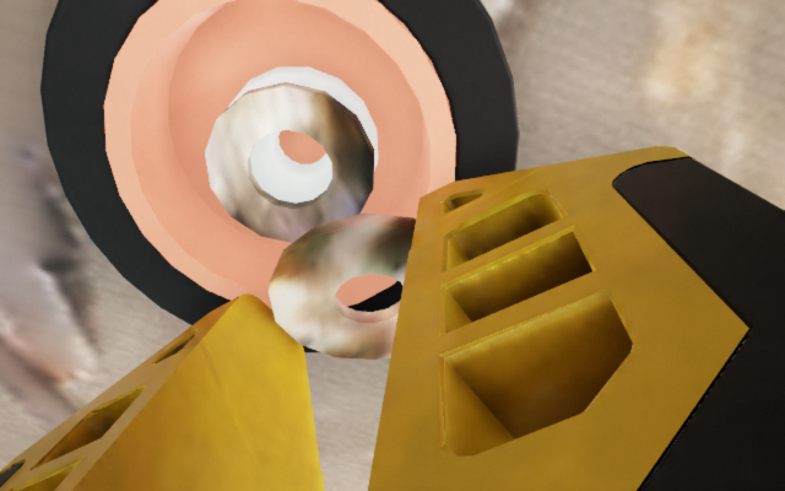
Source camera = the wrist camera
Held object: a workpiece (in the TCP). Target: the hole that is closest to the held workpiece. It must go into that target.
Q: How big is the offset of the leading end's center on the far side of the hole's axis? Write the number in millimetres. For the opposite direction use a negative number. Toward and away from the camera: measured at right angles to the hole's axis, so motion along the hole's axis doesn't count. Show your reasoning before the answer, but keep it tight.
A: Leading end at [370, 288], hole at [280, 167]
Gap along the axis ≈ 4.2 mm
Pushed straight in, it lands at [372, 272]
Its miss has a component of 80.2 px away from the camera
Scale that way ≈ 5.71 px/mm
Offset = 80.2 / 5.71 = 14.0 mm
=> 14.0

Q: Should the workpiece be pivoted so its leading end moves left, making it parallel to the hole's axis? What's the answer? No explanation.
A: No

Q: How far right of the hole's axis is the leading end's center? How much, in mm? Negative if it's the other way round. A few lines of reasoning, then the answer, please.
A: Leading end at [370, 288], hole at [280, 167]
Gap along the axis ≈ 4.2 mm
Pushed straight in, it lands at [372, 272]
Its miss has a component of 113.4 px right
Scale that way ≈ 6.67 px/mm
Offset = 113.4 / 6.67 = 17.0 mm
=> 17.0

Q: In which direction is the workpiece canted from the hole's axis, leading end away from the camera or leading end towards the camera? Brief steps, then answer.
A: Leading end at [370, 288]
10 mm back along its center line: [373, 340]
If it were straight, that would be at [366, 330]
The difference has a component of 8.6 px away from the camera
At about 5.58 px/mm, that's 8.6 / 5.58 = 1.5 mm
Its back end leans asin(1.5 / 10) = 9° that way, so its leading end points towards the camera
=> Towards
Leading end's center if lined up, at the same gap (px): [274, 180]
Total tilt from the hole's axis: 12°
